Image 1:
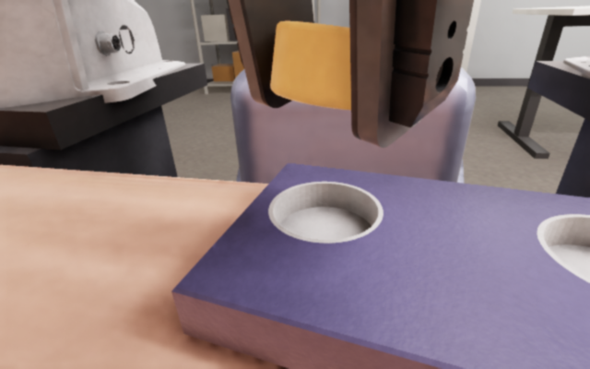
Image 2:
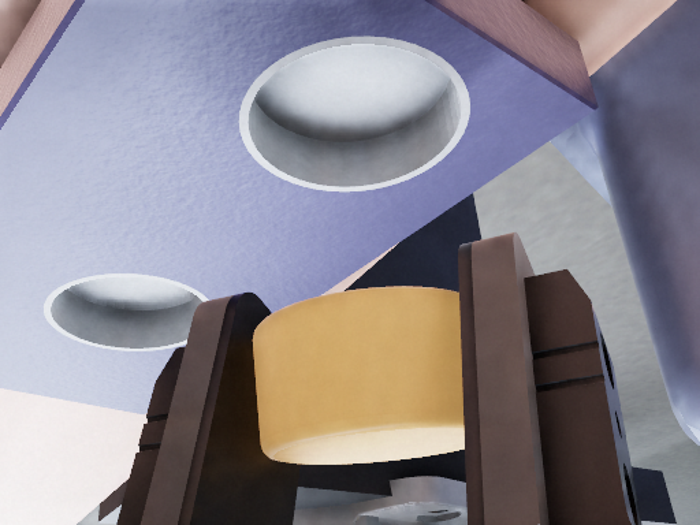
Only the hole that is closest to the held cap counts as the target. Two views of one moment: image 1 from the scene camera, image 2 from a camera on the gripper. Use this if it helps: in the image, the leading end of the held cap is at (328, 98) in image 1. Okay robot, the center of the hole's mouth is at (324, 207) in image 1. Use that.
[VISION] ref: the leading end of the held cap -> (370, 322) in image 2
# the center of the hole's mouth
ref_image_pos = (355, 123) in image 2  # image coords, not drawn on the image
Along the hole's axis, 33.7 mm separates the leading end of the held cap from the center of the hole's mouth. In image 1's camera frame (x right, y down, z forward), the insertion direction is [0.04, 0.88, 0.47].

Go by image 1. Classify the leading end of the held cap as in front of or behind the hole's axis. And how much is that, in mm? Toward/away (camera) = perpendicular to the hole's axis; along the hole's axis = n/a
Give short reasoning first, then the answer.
Image 1: leading end at (328, 98), hole at (324, 207)
Image 2: leading end at (370, 322), hole at (355, 123)
Let g be the gap along the axis, d the offset away from image 1's camera, and s the offset to the right in image 1
s ≈ 0.8 mm
In image 1 it looks 28.4 mm out along the axis: 0.85 g + 0.53 d = 28.4
In image 2 it looks -0.6 mm across the axis (right is positive): 0.88 d - 0.48 s = -0.6
Solving: g = 33.6 mm, d = -0.2 mm
Answer: in front, 0.2 mm
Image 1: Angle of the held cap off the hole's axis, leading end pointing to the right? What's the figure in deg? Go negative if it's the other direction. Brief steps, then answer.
Leading end at (328, 98)
10 mm back along its center line: (335, 57)
If it were straight, that would be at (329, 57)
The difference has a component of 6.3 px to the right
At about 4.06 px/mm, that's 6.3 / 4.06 = 1.6 mm
Its tail end leans asin(1.6 / 10) = 9° that way, so its leading end points to the left
Answer: -9
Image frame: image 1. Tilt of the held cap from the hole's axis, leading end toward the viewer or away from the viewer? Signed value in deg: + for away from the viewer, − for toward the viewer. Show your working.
If it were straight, the held cap would be seen about 77° from end-on
It's seen about 82° from end-on
Its tail end leans 82 - 77 = 5° away from the viewer, so its leading end points toward the viewer
Answer: -5
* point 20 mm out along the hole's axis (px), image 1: (325, 147)
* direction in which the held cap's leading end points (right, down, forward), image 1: [-0.13, 0.91, 0.40]
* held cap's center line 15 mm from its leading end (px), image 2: (381, 437)
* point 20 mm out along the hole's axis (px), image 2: (366, 233)
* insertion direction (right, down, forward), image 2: [-0.07, -0.85, 0.51]
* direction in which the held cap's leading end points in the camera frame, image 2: [-0.09, -0.93, 0.35]
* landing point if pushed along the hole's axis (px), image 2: (351, 126)
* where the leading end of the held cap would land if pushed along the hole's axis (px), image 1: (327, 208)
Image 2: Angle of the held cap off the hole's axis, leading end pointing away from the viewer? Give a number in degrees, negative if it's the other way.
-10
